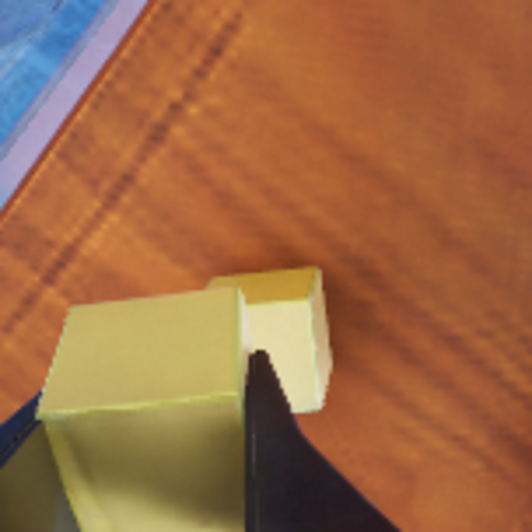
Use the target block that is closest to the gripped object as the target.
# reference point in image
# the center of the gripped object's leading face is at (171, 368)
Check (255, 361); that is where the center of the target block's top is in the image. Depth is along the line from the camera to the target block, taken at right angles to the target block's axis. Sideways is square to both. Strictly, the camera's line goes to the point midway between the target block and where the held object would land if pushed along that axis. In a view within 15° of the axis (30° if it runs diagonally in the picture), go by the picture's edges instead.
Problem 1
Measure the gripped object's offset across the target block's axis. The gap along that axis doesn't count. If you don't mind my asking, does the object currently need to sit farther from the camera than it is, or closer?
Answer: farther

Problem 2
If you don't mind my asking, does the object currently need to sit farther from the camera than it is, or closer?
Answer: farther

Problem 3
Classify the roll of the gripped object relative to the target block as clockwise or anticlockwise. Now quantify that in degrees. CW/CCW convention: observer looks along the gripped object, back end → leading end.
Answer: Anticlockwise, 1 deg

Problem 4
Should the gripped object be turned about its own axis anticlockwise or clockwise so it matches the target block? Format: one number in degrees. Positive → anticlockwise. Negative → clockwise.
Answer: -1

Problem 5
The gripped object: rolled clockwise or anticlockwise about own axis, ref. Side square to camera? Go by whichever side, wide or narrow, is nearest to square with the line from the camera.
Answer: Anticlockwise

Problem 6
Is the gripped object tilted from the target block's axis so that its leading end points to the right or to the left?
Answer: Left

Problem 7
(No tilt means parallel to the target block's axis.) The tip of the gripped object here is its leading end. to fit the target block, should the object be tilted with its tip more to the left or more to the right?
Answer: right

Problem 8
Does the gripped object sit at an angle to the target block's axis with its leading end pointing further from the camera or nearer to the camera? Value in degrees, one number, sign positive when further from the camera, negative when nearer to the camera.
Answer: -9

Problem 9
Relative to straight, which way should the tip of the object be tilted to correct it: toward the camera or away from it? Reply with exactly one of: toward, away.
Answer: away
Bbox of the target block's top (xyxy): [185, 298, 323, 419]
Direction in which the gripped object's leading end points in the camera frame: [0.10, -0.32, 0.94]
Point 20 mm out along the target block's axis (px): (241, 394)
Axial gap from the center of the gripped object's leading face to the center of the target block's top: 0.0582 m
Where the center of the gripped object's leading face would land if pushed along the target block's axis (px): (231, 275)
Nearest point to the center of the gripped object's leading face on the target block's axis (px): (204, 478)
